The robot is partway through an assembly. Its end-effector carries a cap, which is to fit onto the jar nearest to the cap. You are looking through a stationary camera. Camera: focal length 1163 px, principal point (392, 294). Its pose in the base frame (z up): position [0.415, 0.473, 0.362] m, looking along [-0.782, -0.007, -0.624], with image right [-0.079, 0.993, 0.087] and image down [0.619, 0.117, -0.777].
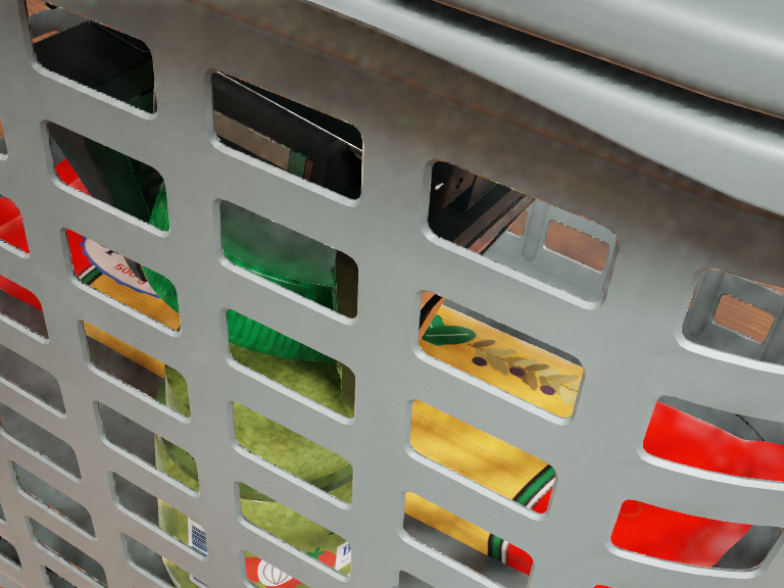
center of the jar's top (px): (276, 359)
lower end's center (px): (267, 285)
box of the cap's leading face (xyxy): [139, 218, 388, 361]
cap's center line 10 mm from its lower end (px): (279, 252)
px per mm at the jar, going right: 3.7
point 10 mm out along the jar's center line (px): (277, 331)
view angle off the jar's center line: 48°
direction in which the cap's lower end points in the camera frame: [-0.34, 0.83, 0.44]
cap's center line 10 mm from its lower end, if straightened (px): (268, 254)
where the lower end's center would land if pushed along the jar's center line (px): (265, 352)
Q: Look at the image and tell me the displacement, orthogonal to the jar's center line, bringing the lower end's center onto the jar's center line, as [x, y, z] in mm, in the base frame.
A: [2.1, 3.3, 0.0]
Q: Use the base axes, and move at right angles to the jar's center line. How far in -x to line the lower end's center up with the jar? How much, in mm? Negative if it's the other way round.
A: -2.1
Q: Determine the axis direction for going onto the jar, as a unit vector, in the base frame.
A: [0.00, 0.00, -1.00]
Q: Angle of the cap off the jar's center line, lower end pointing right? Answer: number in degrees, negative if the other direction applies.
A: -16
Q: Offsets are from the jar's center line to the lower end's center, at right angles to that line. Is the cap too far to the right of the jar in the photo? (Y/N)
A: N
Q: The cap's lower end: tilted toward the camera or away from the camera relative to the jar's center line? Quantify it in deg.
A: 10° toward
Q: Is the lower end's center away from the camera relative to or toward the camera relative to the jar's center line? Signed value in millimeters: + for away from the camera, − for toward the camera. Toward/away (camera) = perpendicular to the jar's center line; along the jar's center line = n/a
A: 2.5
